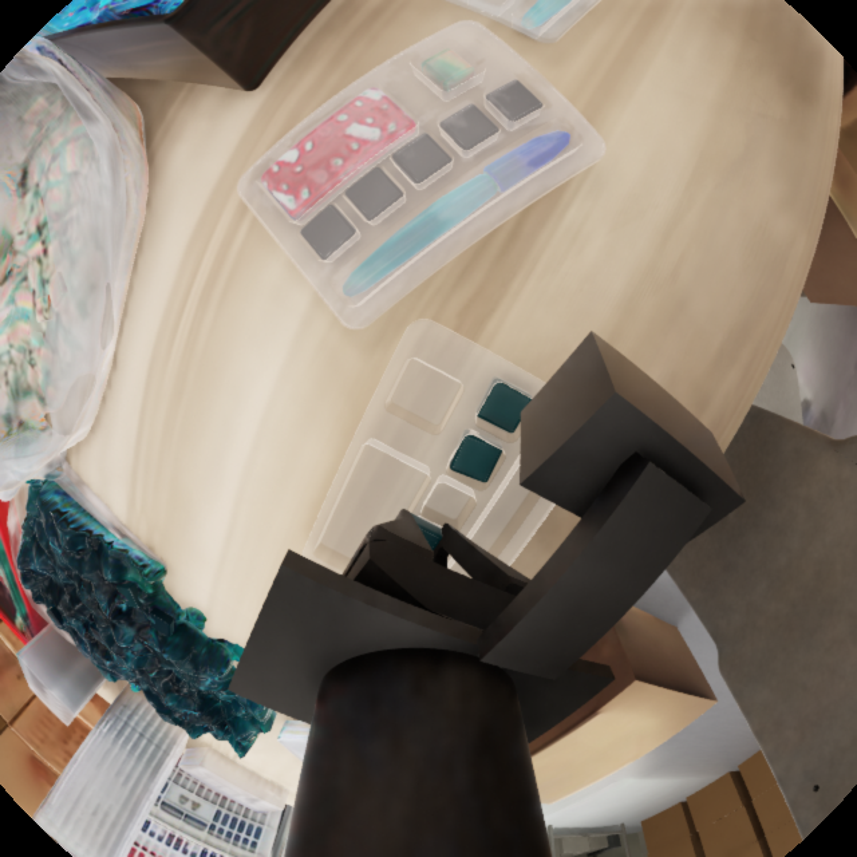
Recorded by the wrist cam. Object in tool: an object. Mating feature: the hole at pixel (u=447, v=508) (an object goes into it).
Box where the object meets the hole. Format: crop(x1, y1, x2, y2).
crop(310, 440, 510, 640)
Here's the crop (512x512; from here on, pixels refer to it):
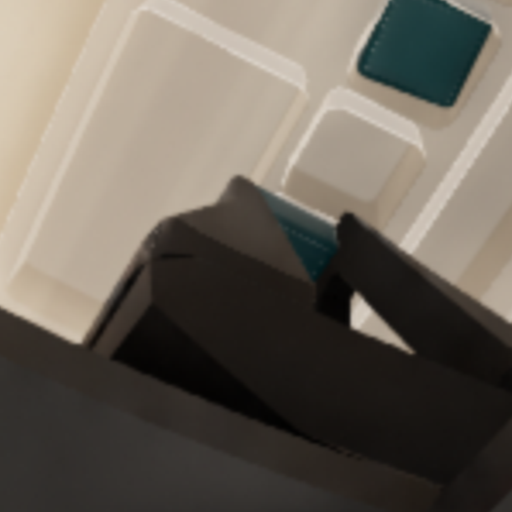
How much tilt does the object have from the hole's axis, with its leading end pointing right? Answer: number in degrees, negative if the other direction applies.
-4
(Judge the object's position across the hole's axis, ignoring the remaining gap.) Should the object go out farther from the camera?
No
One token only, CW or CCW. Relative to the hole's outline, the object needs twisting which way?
CCW
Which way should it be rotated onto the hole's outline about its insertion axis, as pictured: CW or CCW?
CCW
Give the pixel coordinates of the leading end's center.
(268, 238)
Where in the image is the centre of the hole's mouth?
(352, 174)
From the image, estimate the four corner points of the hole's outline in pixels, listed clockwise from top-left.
(329, 101), (432, 153), (373, 243), (273, 195)
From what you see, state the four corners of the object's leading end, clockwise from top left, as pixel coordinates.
(249, 177), (340, 223), (287, 295), (199, 252)
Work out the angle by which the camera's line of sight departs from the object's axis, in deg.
33 degrees
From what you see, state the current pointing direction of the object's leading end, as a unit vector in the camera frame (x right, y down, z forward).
[0.00, -0.29, 0.96]
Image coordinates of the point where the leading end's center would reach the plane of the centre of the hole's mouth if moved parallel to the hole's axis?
(270, 229)
